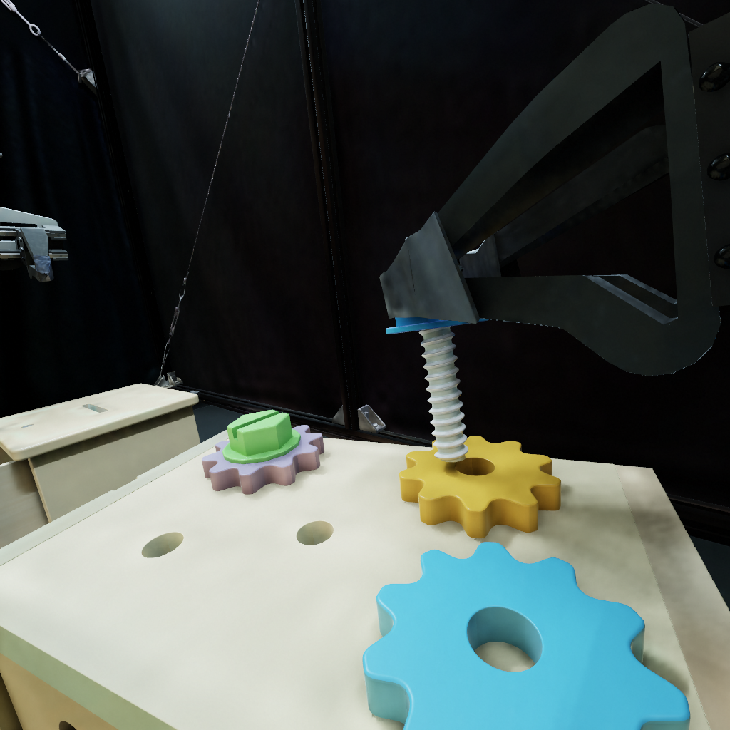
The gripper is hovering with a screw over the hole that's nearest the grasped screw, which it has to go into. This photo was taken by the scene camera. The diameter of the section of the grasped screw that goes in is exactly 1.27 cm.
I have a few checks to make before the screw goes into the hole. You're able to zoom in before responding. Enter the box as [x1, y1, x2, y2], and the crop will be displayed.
[320, 350, 530, 560]
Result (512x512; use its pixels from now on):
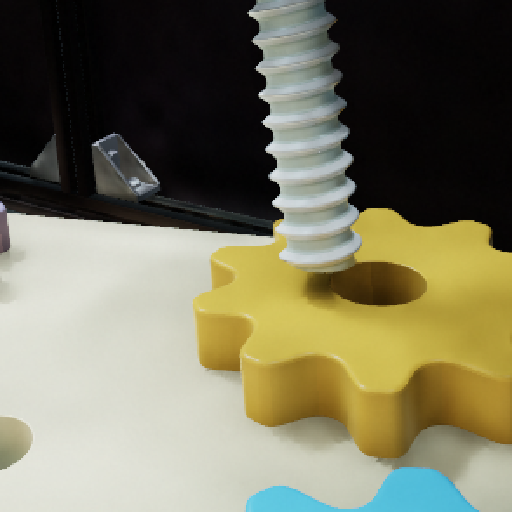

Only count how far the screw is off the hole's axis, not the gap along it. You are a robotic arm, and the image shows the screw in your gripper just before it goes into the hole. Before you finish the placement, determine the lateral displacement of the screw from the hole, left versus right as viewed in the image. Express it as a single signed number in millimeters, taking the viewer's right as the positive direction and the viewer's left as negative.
-8.3 mm

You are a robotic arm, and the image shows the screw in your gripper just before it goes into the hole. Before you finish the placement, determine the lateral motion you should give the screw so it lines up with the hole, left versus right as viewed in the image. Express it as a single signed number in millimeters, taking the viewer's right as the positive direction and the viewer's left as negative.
+8.3 mm

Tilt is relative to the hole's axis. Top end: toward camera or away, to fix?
toward

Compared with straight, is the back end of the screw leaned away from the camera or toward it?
Away from the camera
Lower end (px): (317, 262)
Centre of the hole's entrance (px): (377, 282)
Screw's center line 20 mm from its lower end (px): (301, 128)
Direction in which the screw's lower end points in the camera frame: [0.14, 0.99, 0.09]
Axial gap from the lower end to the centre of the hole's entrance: 3.7 mm
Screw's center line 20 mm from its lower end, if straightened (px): (309, 132)
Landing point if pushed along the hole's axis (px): (319, 286)
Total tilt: 8 degrees
